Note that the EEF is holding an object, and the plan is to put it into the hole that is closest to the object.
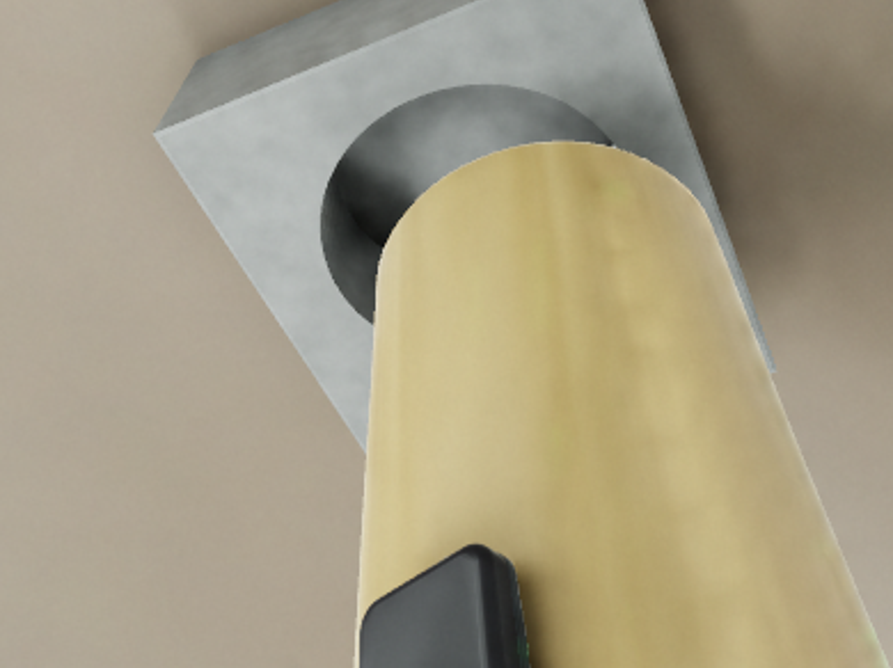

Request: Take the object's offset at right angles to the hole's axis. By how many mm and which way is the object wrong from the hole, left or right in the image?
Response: 15.1 mm right

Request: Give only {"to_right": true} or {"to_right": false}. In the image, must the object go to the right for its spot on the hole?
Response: {"to_right": false}

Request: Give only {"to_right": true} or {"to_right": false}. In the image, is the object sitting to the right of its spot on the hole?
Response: {"to_right": true}

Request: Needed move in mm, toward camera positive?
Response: -1.3 mm

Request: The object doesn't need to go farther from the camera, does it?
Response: Yes, it does.

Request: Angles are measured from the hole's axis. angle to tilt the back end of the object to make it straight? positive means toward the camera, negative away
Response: +7°

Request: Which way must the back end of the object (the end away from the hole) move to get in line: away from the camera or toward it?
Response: Toward it
